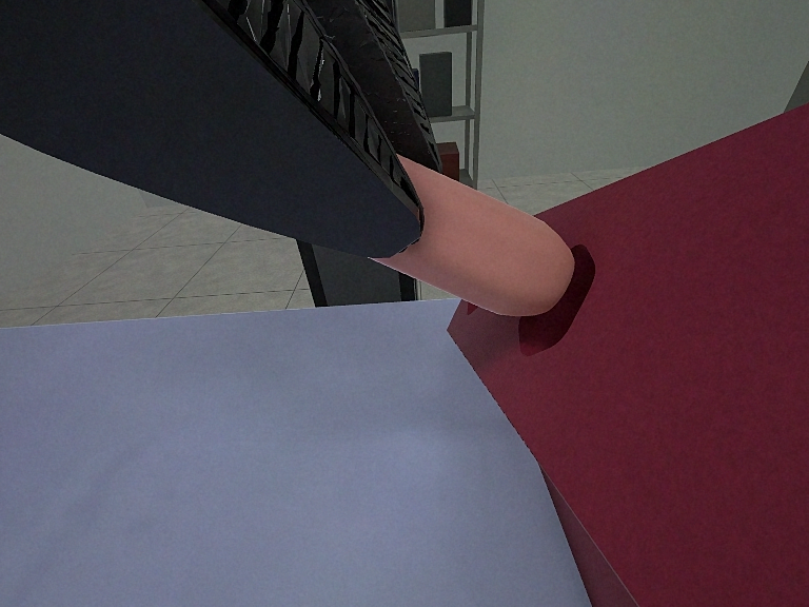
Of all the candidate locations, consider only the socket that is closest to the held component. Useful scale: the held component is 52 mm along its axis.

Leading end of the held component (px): (555, 284)
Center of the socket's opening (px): (551, 300)
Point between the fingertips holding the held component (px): (419, 221)
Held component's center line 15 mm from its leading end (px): (489, 254)
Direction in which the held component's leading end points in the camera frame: [0.92, 0.40, 0.04]
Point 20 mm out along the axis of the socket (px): (467, 261)
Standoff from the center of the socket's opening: 1.8 mm
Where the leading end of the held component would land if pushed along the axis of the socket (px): (562, 288)

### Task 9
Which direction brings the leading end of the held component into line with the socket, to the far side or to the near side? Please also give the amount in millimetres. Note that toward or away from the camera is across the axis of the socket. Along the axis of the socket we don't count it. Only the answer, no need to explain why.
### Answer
1.9 mm to the far side

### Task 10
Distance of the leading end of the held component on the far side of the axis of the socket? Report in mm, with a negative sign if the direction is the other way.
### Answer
-1.9

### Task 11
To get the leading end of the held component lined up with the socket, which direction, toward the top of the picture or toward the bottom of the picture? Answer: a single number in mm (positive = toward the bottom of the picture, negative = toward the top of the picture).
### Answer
3.4

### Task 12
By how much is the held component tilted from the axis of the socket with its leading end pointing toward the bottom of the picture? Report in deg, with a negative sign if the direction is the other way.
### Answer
-1
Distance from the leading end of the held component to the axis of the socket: 3.9 mm
